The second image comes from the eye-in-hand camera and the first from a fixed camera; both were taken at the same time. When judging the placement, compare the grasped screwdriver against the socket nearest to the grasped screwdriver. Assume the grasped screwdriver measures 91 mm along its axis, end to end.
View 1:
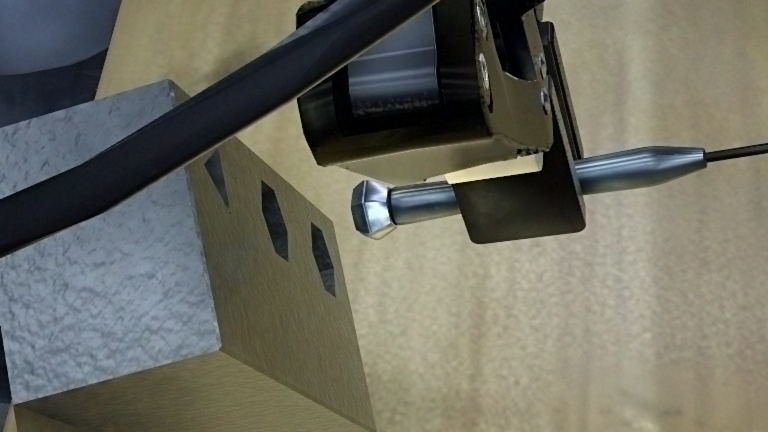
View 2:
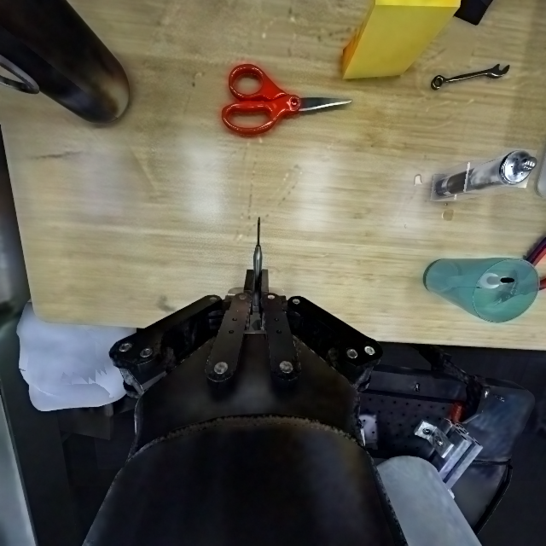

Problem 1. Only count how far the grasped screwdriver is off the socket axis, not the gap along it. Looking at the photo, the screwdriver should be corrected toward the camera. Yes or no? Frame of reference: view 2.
Yes
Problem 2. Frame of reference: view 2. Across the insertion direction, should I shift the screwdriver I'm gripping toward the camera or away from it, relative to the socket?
I should shift it toward the camera.
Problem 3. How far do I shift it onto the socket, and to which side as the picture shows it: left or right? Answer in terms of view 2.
0.9 mm to the right
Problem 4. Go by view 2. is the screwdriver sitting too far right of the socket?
no
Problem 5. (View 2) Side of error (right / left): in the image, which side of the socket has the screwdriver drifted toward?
Left
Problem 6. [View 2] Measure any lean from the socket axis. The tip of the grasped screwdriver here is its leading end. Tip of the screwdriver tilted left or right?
Left
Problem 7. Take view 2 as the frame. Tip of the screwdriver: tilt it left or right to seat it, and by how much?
Right by 8°
